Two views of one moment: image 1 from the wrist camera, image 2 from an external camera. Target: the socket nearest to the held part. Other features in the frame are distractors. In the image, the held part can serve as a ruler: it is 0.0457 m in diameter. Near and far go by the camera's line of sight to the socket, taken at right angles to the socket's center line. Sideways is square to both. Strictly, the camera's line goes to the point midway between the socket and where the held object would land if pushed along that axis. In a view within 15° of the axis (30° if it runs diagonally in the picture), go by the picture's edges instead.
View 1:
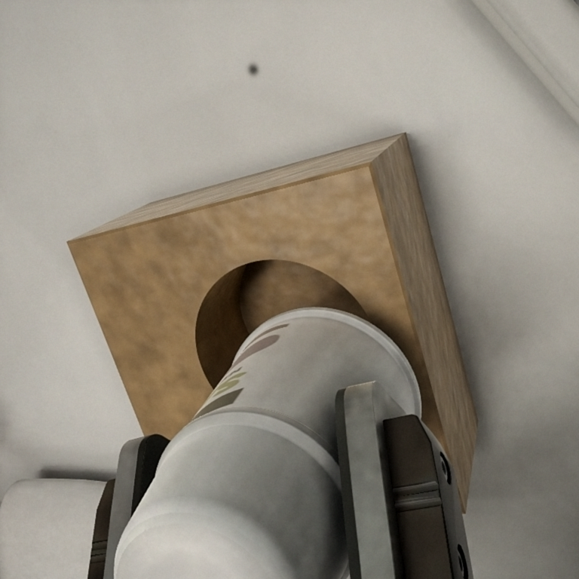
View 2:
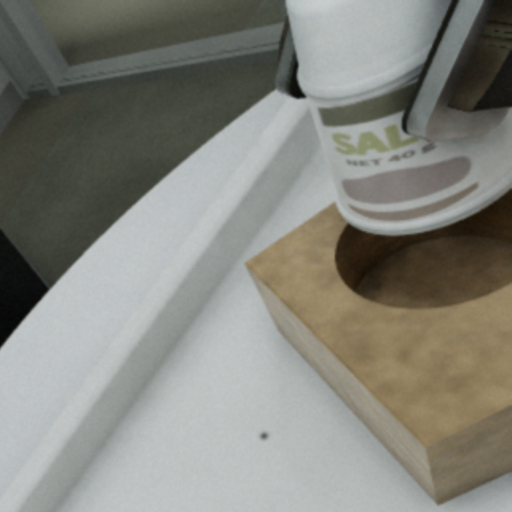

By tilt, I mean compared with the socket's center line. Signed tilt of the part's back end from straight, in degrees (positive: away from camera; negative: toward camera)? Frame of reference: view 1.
-6.1°
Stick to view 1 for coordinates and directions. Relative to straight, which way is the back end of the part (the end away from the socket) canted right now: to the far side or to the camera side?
Camera side
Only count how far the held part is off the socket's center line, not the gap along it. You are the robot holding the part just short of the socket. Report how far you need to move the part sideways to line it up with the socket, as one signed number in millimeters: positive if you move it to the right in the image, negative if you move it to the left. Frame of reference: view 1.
-14 mm
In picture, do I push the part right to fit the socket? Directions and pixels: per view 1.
No
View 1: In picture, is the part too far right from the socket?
Yes
